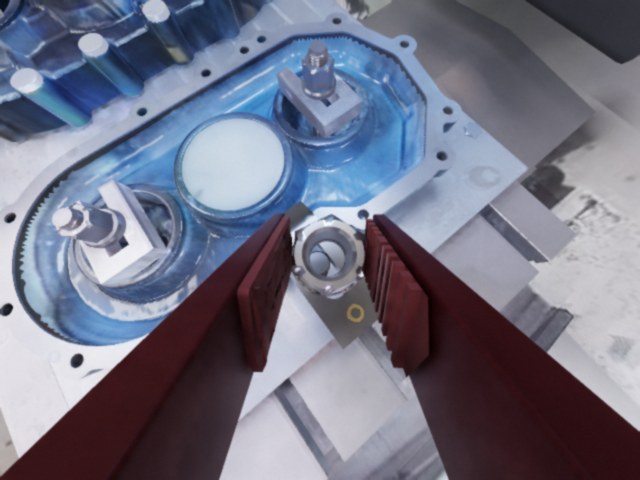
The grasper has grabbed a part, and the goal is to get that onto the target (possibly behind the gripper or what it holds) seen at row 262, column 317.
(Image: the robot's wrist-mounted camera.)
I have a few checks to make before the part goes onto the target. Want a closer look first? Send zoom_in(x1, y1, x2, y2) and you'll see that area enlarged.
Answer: zoom_in(270, 210, 380, 320)
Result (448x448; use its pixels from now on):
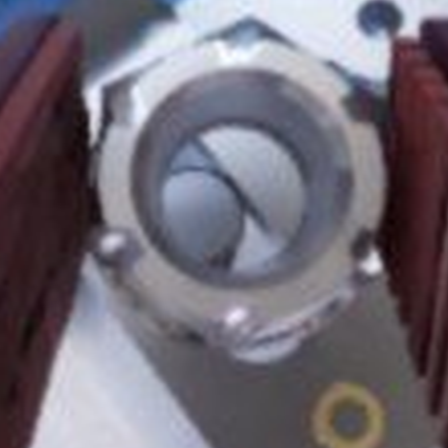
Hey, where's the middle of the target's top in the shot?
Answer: [194, 215]
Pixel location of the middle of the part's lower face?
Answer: [233, 198]
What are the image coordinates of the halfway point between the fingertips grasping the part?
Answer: [237, 132]
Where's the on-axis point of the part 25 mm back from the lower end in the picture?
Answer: [241, 176]
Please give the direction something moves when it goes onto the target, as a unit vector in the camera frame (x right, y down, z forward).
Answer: [0.01, 0.22, 0.98]
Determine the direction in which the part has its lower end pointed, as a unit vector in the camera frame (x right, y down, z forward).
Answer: [0.01, 0.16, 0.99]
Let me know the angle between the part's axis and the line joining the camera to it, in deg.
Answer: 4.2°
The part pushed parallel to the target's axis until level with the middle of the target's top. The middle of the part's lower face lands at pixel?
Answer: [229, 223]
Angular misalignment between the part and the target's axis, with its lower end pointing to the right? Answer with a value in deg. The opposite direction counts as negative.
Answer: -0.4
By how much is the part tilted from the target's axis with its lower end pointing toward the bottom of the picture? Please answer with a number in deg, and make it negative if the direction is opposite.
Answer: -3.6
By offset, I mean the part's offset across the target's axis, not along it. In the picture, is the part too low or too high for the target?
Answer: It's too low in the picture.
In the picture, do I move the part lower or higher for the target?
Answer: Move it higher in the picture.
